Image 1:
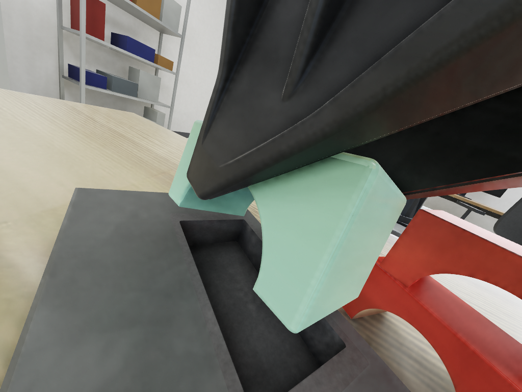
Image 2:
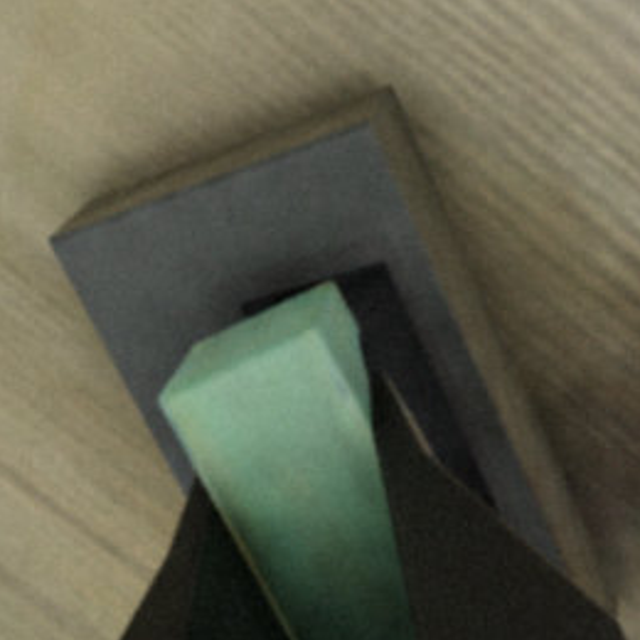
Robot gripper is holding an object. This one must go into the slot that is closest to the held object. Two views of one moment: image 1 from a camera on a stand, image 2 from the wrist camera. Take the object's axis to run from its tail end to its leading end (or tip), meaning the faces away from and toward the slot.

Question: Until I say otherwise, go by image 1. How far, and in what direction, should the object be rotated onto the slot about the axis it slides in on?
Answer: 5.8 degrees clockwise
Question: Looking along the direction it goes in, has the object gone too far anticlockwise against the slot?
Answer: Yes
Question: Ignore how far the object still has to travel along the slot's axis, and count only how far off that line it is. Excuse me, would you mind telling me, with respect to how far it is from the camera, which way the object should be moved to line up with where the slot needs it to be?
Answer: Farther from the camera
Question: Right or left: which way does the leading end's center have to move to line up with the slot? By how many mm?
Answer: 3.8 mm right
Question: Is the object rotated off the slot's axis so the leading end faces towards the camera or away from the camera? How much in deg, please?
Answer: 13.4° towards
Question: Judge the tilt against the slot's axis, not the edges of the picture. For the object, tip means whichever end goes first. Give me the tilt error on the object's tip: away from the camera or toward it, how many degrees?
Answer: Toward the camera, 13.4°
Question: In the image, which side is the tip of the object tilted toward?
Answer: Left
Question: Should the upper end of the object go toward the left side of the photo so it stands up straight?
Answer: Yes
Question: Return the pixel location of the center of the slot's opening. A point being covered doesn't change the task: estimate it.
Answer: (246, 271)
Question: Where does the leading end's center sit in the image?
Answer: (246, 238)
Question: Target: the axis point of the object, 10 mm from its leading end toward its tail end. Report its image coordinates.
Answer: (258, 208)
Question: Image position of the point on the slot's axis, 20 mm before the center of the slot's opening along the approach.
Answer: (266, 221)
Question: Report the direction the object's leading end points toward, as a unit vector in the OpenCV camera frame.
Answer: [-0.38, 0.92, 0.12]
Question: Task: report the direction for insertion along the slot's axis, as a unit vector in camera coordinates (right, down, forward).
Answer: [-0.32, 0.88, 0.35]
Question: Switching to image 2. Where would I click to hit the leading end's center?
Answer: (339, 453)
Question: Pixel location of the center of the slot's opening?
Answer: (373, 418)
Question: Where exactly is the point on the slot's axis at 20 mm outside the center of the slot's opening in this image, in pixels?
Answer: (352, 480)
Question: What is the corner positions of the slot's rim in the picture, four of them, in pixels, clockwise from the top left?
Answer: (238, 304), (384, 260), (509, 534), (364, 556)
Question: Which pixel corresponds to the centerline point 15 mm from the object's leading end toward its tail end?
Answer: (329, 488)
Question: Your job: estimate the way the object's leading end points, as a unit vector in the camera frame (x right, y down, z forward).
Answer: [0.25, -0.20, 0.95]
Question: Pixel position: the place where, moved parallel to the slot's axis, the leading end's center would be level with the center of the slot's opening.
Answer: (353, 415)
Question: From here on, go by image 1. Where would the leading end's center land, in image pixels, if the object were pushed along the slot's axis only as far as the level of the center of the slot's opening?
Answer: (235, 269)
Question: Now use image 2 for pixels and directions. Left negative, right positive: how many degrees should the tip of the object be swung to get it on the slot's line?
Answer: 2.6°
